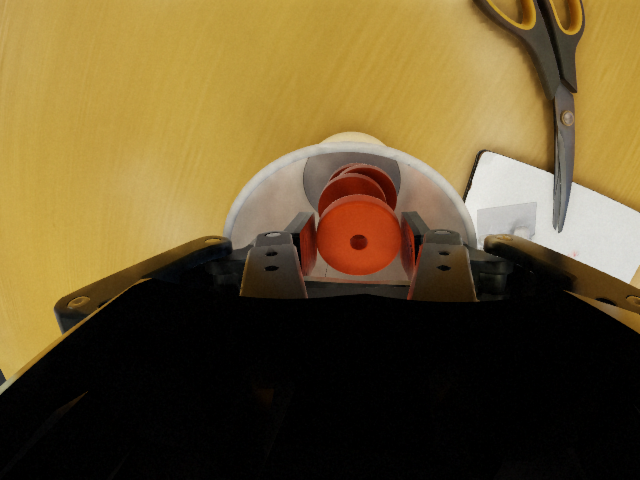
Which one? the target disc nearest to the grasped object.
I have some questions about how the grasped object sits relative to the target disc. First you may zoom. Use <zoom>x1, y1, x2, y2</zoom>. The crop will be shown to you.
<zoom>250, 120, 420, 290</zoom>
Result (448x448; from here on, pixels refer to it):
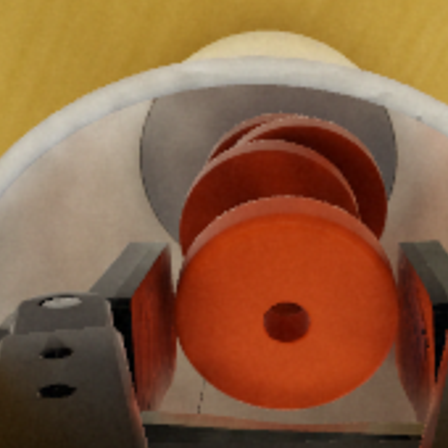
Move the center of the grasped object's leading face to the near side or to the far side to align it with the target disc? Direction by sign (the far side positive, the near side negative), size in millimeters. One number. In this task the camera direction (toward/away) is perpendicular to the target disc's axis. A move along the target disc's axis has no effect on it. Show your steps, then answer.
Leading end at (286, 292), target disc at (270, 240)
Gap along the axis ≈ 27.7 mm
Pushed straight on, it lands at (285, 231)
Its miss has a component of 9.2 px to the near side
Scale that way ≈ 4.57 px/mm
Offset = 9.2 / 4.57 = 2.0 mm
Answer: 2.0
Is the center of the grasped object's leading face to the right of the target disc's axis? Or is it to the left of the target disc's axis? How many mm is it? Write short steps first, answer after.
Leading end at (286, 292), target disc at (270, 240)
Gap along the axis ≈ 27.7 mm
Pushed straight on, it lands at (285, 231)
Its miss has a component of 14.9 px right
Scale that way ≈ 4.95 px/mm
Offset = 14.9 / 4.95 = 3.0 mm
Answer: Right, 3.0 mm
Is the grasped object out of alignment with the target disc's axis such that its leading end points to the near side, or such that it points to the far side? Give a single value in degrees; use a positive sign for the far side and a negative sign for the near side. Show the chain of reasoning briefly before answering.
If it were straight, the grasped object would be seen about 26° from end-on
It's seen about 30° from end-on
Its tail end leans 30 - 26 = 4° to the far side, so its leading end points to the near side
Answer: -4
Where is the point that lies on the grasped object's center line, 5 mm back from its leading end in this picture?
(286, 307)
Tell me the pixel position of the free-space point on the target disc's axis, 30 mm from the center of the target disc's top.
(268, 309)
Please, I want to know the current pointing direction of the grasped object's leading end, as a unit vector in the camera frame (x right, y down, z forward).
[0.09, -0.52, 0.85]
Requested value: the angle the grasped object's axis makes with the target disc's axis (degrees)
3°
